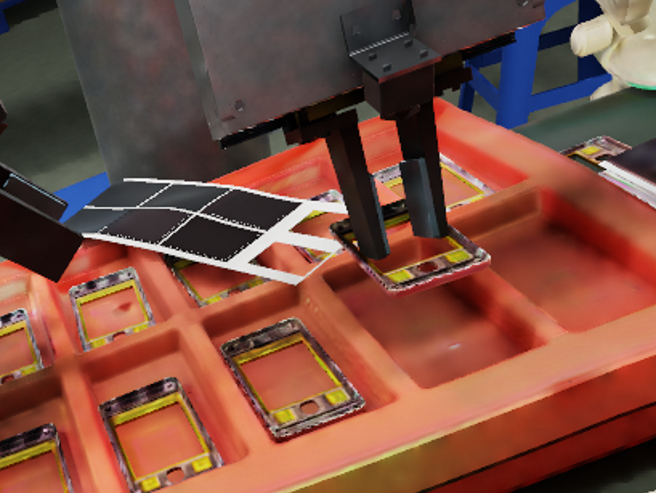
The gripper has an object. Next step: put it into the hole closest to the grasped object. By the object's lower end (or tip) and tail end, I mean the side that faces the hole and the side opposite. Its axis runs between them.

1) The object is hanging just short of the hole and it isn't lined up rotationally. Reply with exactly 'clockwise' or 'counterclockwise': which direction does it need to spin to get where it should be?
counterclockwise
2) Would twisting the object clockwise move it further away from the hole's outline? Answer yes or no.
Yes
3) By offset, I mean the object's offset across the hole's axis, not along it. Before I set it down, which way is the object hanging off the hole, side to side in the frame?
Left
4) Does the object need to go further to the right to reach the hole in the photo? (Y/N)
Y
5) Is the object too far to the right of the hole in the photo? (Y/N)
N
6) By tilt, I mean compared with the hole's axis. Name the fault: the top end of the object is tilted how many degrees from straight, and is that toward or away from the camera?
4.3 degrees away from the camera
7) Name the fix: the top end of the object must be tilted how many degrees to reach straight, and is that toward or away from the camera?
4.3 degrees toward the camera
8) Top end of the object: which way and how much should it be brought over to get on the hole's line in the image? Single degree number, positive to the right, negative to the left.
2.5°
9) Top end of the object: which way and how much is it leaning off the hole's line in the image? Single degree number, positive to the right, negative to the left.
-2.5°
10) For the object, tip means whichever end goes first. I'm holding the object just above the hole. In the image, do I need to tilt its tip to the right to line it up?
No
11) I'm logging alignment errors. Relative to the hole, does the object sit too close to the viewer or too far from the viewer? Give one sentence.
It sits too far from the viewer.
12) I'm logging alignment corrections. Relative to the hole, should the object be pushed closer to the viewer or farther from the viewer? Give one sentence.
It should be pushed closer to the viewer.
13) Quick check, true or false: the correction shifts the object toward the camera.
True
